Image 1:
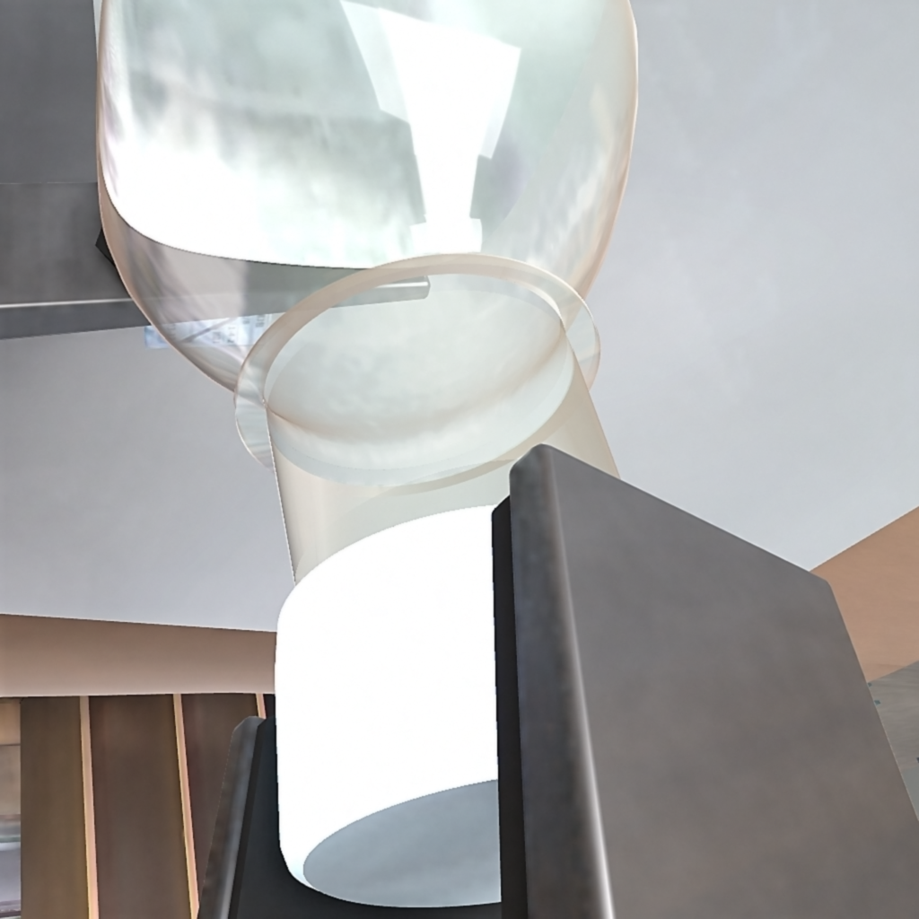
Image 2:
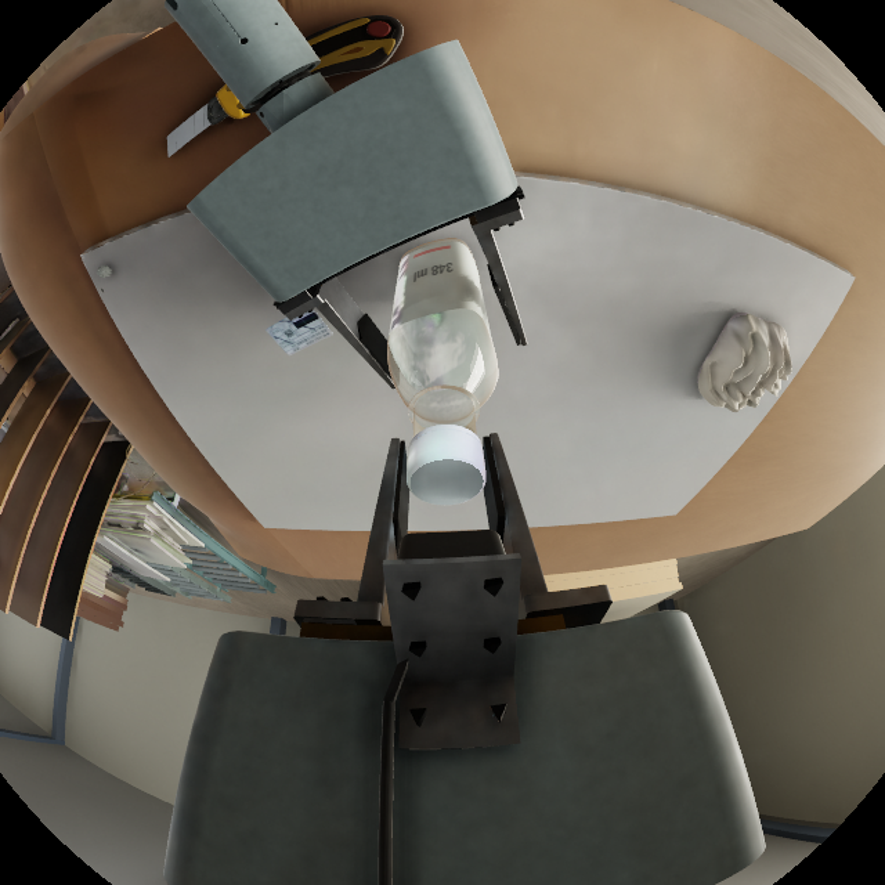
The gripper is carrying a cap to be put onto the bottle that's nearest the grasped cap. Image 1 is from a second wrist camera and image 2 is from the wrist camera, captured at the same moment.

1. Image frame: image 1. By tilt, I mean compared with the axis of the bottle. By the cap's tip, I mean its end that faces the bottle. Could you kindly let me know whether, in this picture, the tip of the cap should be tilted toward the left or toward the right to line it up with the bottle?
The tip should be tilted toward the left.
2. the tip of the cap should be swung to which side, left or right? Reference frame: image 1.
left
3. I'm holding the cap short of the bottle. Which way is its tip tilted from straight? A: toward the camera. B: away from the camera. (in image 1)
B
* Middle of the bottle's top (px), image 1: (465, 556)
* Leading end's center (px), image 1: (482, 620)
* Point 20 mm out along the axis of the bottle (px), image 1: (520, 761)
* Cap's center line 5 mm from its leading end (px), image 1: (490, 669)
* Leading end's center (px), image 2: (445, 451)
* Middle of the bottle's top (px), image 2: (445, 441)
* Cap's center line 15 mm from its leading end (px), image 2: (446, 474)
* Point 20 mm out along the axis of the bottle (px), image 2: (446, 474)
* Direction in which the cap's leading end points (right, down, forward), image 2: [-0.03, -0.71, 0.70]
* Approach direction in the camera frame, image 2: [-0.02, -0.80, 0.60]
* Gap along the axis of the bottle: 7 mm
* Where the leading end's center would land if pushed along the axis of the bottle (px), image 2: (444, 441)
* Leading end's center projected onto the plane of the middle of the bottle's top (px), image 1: (465, 556)
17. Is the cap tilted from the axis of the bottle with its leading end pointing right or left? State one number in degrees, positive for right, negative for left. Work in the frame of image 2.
-1
